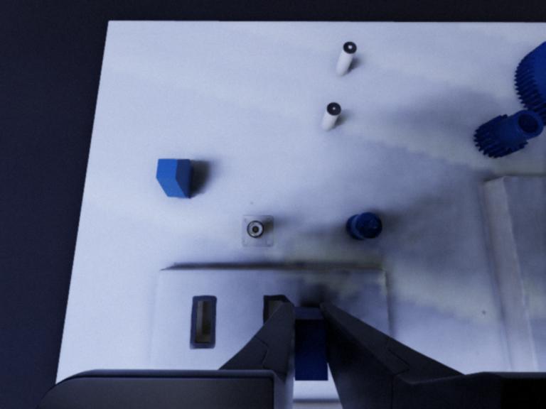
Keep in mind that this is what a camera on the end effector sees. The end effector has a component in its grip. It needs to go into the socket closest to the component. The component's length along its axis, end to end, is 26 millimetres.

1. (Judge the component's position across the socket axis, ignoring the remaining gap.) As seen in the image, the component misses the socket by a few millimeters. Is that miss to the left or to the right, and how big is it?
To the right, 10.6 mm
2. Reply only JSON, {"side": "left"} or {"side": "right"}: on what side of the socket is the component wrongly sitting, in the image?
{"side": "right"}
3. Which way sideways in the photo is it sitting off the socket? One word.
right
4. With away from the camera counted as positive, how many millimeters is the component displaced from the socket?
4.0 mm
